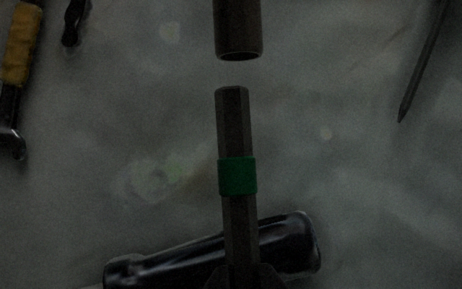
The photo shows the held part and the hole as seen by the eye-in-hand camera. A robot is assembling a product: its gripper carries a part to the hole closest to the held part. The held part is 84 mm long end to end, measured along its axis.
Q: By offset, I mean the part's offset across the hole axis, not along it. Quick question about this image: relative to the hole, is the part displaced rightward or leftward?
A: It's displaced leftward.
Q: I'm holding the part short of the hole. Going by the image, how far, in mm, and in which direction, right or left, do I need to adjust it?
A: 3 mm, right
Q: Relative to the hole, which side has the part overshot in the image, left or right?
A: Left
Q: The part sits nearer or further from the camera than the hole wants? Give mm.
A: Further, 5 mm.
